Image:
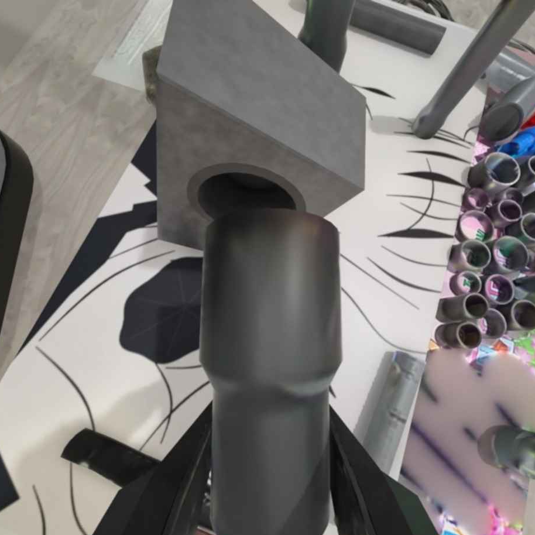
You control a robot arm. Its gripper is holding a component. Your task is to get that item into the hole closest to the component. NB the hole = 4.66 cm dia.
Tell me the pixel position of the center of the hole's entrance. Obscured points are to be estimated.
x=248, y=209

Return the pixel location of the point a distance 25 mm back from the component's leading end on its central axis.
x=271, y=317

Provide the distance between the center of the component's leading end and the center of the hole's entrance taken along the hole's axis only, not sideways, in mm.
29 mm

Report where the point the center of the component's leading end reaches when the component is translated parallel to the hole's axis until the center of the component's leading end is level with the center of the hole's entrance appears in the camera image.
x=279, y=167

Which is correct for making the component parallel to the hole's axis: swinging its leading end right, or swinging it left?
right

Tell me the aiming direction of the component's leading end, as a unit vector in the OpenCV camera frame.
[0.00, -0.99, 0.11]

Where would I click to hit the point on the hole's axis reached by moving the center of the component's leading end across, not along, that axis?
x=241, y=265

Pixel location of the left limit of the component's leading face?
x=205, y=238

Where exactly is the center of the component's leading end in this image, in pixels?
x=272, y=242

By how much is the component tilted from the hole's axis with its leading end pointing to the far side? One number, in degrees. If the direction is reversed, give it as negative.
-3

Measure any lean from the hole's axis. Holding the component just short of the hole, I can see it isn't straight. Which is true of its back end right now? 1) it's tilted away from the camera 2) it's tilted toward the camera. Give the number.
1

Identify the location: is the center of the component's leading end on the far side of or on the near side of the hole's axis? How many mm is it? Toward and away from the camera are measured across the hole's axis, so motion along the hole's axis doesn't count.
near side, 29 mm

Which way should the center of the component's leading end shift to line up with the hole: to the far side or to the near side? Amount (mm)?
far side, 29 mm

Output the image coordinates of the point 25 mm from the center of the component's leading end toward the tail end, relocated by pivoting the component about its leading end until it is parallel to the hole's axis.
x=264, y=316

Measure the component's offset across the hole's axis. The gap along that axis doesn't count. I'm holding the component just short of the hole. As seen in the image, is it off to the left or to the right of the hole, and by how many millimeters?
To the right, 11 mm

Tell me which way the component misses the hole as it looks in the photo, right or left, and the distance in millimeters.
Right, 11 millimeters

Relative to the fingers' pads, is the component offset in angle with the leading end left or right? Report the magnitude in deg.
left, 2 deg

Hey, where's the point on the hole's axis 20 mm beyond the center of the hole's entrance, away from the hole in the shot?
x=243, y=248
